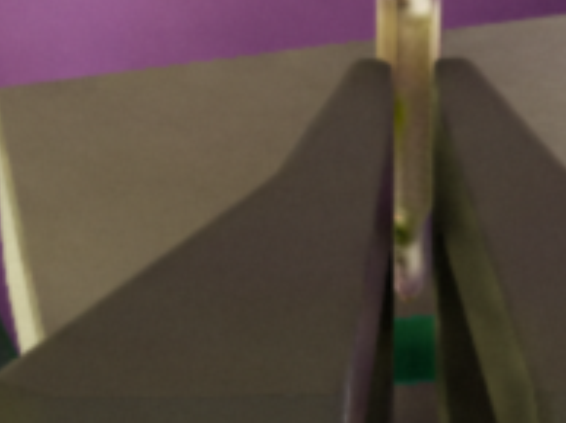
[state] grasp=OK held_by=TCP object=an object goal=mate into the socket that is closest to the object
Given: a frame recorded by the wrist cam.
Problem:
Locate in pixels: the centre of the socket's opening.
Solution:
(413, 349)
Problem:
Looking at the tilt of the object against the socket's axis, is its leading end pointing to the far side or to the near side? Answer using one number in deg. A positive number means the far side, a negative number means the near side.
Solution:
-7.5
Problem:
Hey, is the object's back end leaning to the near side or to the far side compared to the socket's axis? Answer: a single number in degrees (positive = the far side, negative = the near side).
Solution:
7.5
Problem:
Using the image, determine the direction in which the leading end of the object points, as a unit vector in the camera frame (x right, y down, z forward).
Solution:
[-0.01, 0.84, 0.55]
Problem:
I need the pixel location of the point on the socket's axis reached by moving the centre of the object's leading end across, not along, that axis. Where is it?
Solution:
(414, 315)
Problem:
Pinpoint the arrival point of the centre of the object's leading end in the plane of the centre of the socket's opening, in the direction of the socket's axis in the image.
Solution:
(407, 332)
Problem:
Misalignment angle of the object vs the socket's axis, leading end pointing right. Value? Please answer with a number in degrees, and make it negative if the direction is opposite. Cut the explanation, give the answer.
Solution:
1.4
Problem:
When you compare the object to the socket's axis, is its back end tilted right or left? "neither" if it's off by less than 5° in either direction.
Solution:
neither
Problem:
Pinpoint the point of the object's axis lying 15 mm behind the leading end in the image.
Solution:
(409, 142)
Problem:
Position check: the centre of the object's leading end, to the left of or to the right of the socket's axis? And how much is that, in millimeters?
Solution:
0.6 mm left
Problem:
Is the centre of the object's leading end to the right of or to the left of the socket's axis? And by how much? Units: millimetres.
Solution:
0.6 mm left
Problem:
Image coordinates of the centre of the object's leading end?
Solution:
(408, 297)
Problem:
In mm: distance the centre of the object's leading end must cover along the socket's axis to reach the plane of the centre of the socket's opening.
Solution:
3.9 mm
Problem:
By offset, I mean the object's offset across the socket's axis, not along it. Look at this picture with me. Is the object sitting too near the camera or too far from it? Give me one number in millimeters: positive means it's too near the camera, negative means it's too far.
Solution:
-2.0 mm
